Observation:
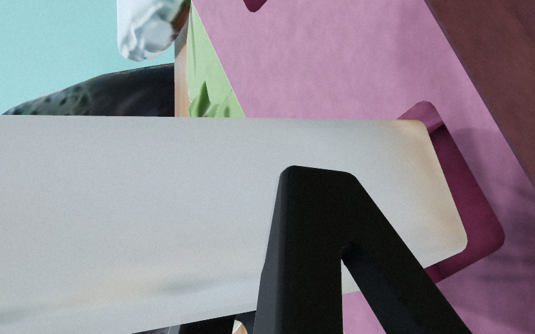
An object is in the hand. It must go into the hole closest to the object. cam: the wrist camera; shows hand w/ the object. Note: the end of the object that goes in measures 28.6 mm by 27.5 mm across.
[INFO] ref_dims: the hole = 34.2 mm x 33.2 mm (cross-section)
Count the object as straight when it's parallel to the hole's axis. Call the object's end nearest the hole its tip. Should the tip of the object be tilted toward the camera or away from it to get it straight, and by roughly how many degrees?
Away from the camera, 5°

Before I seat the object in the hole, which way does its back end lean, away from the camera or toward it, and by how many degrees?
Away from the camera, by 5 degrees.

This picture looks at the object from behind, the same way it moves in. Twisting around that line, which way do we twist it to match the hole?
Counterclockwise.

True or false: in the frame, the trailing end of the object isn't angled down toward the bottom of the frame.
True

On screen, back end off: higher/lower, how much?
Higher, 5°
